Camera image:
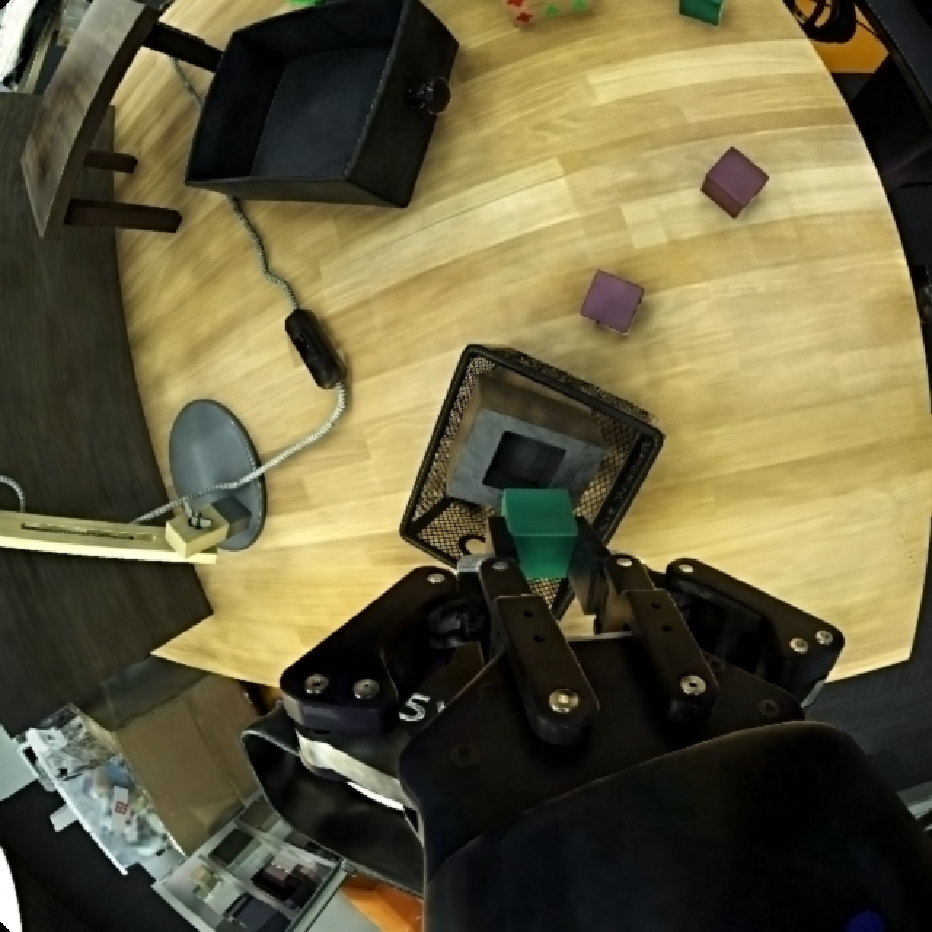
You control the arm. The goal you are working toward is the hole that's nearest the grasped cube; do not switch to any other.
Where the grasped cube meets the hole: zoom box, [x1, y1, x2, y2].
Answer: [420, 400, 630, 610]
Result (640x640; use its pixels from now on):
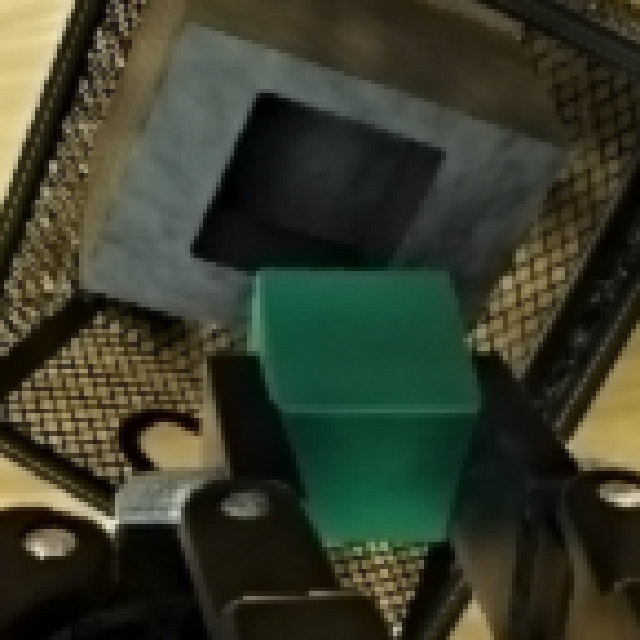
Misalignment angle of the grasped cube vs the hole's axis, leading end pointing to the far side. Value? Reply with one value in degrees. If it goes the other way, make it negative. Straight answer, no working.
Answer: -6
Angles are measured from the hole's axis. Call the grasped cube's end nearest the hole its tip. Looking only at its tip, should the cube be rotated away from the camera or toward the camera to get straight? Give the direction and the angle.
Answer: Away from the camera, 6°
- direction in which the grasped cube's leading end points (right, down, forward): [-0.01, -0.61, 0.79]
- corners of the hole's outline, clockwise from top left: (259, 89), (449, 151), (366, 308), (187, 255)
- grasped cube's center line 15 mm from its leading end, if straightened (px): (354, 412)
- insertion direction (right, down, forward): [0.01, -0.53, 0.85]
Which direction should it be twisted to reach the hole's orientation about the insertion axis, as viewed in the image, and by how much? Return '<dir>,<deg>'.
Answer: clockwise,17
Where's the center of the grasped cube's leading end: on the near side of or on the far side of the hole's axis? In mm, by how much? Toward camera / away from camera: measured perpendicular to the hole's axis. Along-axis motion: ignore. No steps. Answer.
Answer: 14.5 mm to the far side
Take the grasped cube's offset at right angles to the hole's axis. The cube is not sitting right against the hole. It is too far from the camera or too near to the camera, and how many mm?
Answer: Too far from the camera, by 14.5 mm.
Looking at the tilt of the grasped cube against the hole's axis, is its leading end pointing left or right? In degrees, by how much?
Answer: 0°
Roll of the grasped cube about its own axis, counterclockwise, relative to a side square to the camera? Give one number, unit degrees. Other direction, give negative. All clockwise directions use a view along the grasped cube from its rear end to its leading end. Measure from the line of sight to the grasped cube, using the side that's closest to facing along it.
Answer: -15
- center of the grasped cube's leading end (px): (341, 338)
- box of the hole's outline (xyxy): [187, 89, 449, 308]
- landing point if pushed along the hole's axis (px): (333, 289)
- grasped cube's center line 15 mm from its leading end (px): (356, 420)
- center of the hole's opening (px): (316, 204)
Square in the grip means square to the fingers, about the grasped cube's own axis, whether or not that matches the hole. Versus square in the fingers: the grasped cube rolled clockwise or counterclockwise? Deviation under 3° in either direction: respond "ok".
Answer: ok
